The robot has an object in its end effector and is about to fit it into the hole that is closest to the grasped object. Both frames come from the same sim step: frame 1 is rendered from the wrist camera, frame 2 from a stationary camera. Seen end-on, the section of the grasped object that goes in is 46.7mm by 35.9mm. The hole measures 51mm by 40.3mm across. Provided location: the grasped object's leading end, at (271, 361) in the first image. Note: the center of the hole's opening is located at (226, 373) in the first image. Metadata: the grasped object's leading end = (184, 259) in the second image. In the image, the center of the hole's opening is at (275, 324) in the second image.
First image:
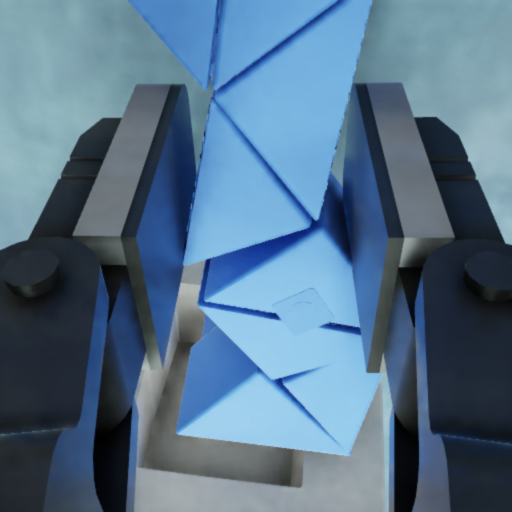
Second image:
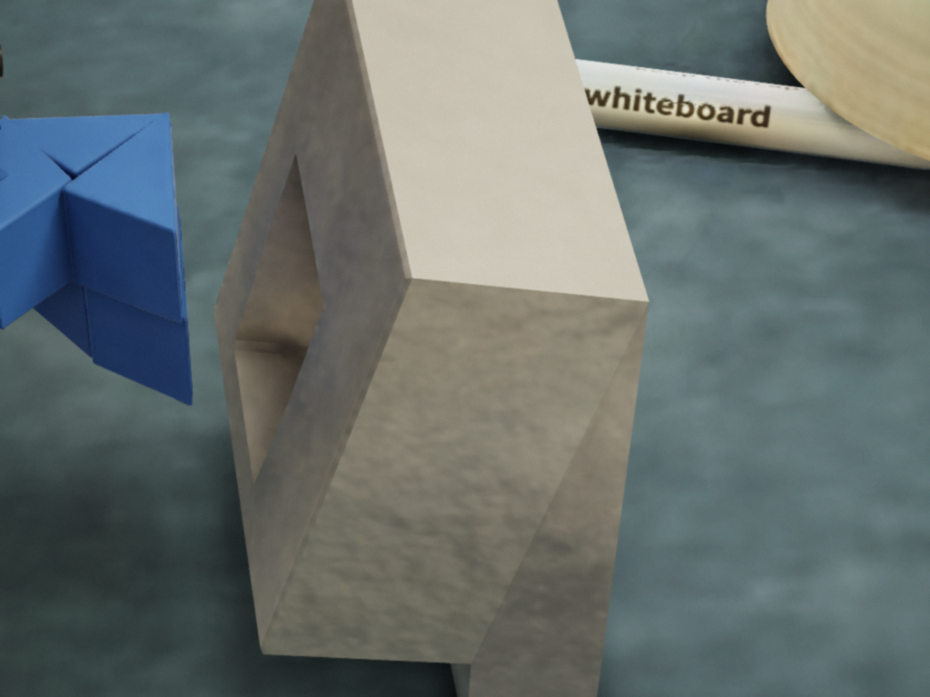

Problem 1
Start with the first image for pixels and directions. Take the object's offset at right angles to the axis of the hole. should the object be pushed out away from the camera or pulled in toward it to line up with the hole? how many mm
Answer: pushed out away from the camera, 5 mm
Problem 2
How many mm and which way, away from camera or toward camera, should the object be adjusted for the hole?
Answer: 5 mm away from the camera.
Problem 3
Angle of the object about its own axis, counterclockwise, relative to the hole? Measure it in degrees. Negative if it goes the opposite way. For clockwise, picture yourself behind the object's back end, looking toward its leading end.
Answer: +2
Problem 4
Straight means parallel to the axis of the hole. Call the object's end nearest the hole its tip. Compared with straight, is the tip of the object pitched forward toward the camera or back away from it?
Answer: The tip is pitched forward toward the camera.
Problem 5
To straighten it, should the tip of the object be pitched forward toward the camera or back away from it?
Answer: The tip should be pitched back away from the camera.
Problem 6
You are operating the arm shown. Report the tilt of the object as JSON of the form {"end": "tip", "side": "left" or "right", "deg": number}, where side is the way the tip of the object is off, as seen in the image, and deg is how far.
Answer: {"end": "tip", "side": "left", "deg": 2}
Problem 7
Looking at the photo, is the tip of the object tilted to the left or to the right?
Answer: To the left.
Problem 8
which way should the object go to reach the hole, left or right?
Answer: left
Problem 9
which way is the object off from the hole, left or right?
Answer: right
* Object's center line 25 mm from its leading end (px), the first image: (287, 271)
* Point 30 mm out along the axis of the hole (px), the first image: (230, 306)
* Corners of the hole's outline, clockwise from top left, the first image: (166, 281), (312, 298), (302, 488), (120, 465)
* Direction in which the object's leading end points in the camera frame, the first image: [-0.11, 0.80, 0.59]
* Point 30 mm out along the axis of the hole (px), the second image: (117, 309)
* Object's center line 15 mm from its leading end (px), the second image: (103, 266)
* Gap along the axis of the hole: 0.017 m
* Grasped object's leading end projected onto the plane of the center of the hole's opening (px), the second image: (275, 268)
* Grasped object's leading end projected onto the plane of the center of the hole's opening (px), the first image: (265, 396)
